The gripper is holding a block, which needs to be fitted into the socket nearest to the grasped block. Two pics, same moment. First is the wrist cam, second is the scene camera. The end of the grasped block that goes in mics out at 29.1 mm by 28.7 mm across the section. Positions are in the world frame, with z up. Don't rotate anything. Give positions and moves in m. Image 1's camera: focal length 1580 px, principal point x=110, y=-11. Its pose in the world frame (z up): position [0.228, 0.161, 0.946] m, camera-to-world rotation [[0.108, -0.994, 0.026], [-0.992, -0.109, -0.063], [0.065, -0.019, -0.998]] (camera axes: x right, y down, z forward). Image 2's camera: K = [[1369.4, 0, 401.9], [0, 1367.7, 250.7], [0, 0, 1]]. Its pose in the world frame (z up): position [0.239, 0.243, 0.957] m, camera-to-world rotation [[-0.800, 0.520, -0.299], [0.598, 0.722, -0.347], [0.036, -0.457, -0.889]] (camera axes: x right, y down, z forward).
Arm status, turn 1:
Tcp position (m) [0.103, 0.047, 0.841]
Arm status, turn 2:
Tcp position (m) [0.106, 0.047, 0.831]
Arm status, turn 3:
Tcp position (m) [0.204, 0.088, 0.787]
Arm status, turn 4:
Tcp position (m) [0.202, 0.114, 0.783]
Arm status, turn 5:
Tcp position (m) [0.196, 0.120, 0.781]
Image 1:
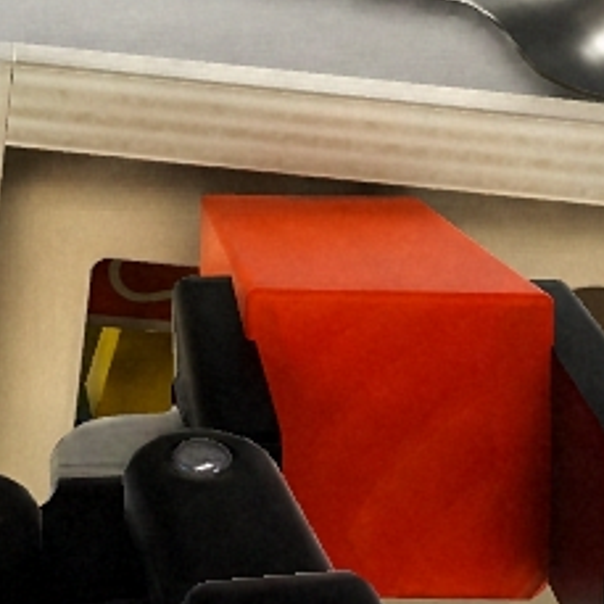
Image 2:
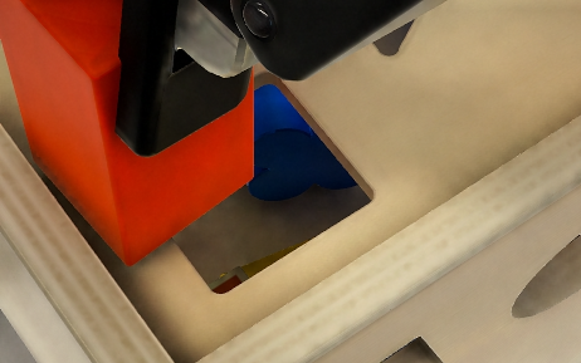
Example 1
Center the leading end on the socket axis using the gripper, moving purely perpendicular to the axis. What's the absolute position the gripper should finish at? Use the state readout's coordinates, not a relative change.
[0.182, 0.131, 0.781]
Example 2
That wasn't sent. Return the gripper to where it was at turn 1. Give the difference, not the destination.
[-0.093, -0.073, 0.060]
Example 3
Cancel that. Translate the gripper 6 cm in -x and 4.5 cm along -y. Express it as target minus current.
[-0.060, -0.045, 0.000]
